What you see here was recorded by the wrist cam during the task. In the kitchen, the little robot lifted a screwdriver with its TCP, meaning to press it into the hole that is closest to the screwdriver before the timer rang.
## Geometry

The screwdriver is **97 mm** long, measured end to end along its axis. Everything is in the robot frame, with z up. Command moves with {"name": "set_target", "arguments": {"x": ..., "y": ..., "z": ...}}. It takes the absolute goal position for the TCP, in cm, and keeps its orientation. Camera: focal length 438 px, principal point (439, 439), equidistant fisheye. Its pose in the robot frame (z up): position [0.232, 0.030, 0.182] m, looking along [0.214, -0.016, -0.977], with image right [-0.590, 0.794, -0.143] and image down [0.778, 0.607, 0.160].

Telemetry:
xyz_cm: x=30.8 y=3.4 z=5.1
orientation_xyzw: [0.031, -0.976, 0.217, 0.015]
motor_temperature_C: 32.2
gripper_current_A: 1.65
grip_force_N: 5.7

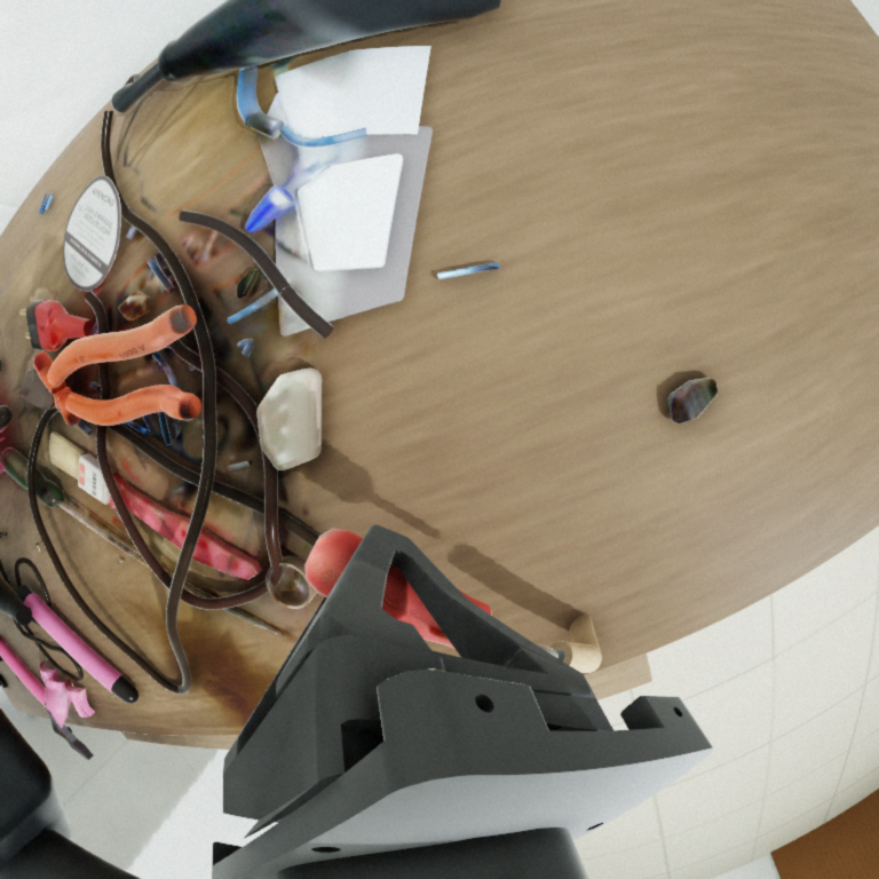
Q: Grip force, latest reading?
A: 5.7 N
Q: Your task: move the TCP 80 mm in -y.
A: {"name": "set_target", "arguments": {"x": 30.8, "y": -4.6, "z": 5.1}}
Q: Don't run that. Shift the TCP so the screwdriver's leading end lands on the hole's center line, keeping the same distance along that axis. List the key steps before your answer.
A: Now at x=30.8 y=3.4 z=5.1
Move by x=0.2 y=-0.1 z=-0.2
x: 30.8 + 0.2 = 31.0
y: 3.4 - 0.1 = 3.3
z: 5.1 - 0.2 = 4.9
Answer: {"name": "set_target", "arguments": {"x": 31.0, "y": 3.3, "z": 4.9}}
